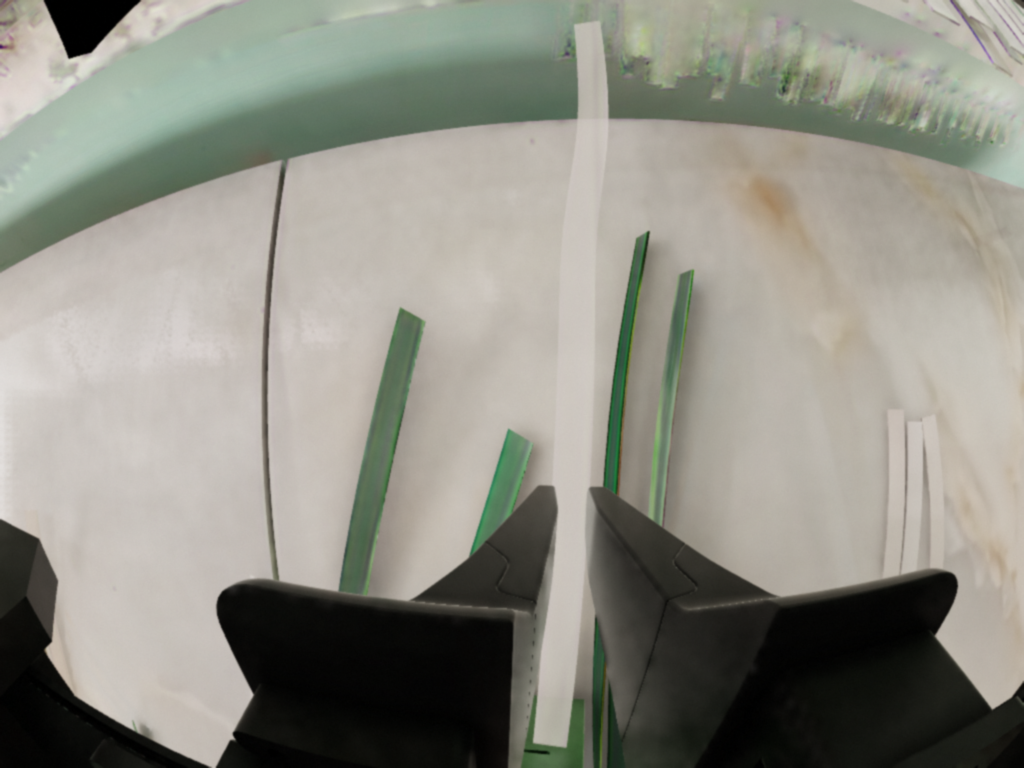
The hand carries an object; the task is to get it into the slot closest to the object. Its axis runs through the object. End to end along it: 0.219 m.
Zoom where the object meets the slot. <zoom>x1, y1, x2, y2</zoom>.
<zoom>470, 590, 640, 760</zoom>
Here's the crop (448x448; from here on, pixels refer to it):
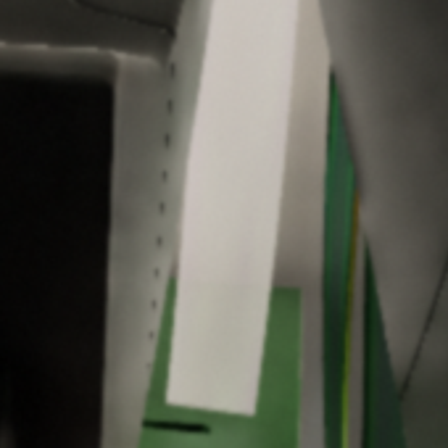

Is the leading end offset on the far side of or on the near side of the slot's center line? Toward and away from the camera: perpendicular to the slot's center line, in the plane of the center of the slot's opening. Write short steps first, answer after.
Leading end at (209, 409), slot at (158, 424)
Gap along the axis ≈ 0.8 mm
Pushed straight in, it lands at (209, 415)
Its miss has a component of 13.1 px to the far side
Scale that way ≈ 5.3 px/mm
Offset = 13.1 / 5.3 = 2.5 mm
Answer: Far side

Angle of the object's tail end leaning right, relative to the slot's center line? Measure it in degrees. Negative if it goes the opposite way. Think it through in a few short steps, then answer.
Leading end at (209, 409)
30 mm back along its center line: (243, 158)
If it were straight, that would be at (238, 154)
The difference has a component of 4.7 px right
At about 10.83 px/mm, that's 4.7 / 10.83 = 0.4 mm
Its tail end leans asin(0.4 / 30) = 1° that way, so its leading end points left
Answer: 1
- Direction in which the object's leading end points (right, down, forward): [-0.08, 0.99, -0.13]
